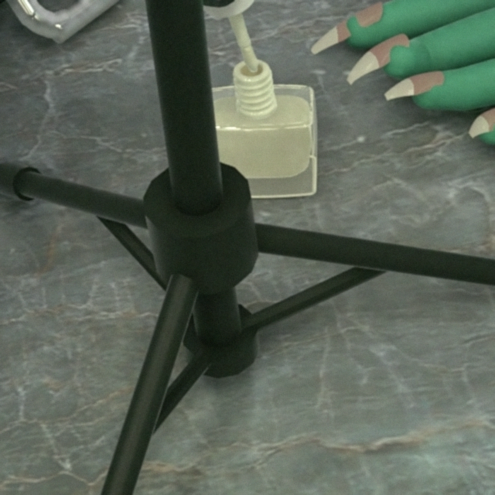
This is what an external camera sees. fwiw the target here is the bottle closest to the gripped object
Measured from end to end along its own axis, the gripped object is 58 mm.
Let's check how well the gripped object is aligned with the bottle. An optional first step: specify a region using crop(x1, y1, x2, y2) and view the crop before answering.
crop(180, 0, 340, 160)
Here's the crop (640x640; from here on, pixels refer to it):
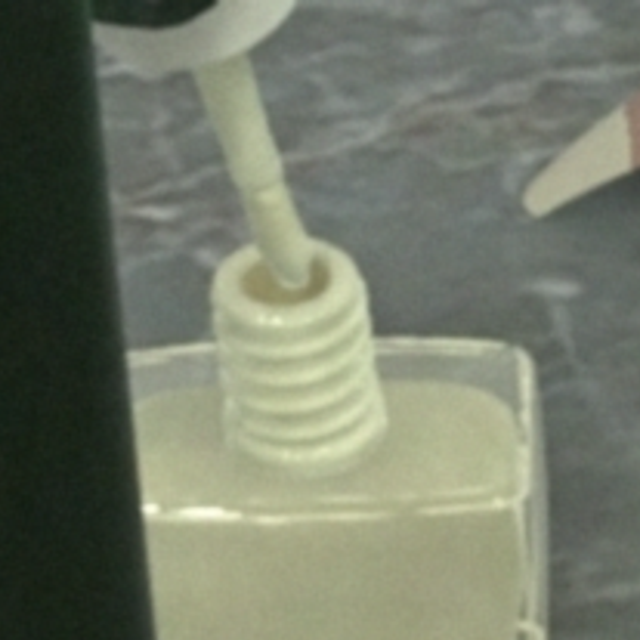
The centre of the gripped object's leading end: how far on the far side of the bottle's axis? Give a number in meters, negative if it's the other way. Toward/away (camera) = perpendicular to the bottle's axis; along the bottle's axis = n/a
-0.0044
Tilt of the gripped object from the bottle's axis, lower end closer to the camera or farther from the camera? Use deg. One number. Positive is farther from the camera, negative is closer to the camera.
-1.2
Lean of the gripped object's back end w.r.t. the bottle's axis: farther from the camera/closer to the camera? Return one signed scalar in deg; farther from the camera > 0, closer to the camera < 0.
1.2
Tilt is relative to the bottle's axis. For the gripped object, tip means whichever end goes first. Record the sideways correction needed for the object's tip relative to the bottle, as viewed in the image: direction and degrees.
Left, 9.7°
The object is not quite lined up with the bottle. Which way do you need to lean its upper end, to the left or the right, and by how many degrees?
To the right, 9.7°
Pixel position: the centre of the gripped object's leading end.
[294, 279]
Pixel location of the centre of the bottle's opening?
[284, 278]
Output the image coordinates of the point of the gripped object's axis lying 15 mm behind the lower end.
[241, 127]
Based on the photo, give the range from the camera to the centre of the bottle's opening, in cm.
45.5 cm
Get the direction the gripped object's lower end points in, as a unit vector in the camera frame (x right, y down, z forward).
[0.26, 0.65, 0.71]
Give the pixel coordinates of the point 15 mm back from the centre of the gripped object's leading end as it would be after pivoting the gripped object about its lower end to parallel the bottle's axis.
[276, 124]
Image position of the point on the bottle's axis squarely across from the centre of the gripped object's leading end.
[280, 241]
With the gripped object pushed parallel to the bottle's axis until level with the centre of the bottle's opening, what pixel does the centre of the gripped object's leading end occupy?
[298, 316]
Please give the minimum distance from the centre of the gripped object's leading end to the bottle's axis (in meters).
0.0045
